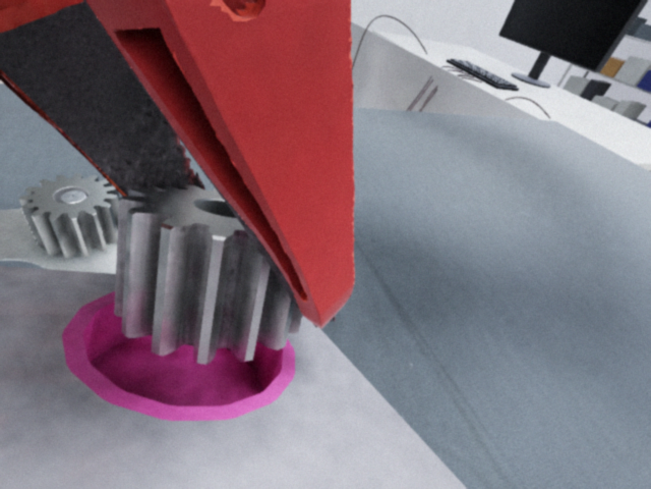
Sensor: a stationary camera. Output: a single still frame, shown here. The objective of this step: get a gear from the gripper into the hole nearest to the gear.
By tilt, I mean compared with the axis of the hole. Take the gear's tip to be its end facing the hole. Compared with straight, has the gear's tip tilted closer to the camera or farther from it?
Farther from the camera.
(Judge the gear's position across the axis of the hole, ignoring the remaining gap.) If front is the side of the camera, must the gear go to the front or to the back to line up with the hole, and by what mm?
To the front, 1.0 mm.
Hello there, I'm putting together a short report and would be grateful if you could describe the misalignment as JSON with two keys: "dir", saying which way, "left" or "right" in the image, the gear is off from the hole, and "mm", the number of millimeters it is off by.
{"dir": "right", "mm": 2.8}
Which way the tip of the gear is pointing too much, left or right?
It points too much to the right.
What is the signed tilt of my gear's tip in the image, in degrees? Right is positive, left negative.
8°
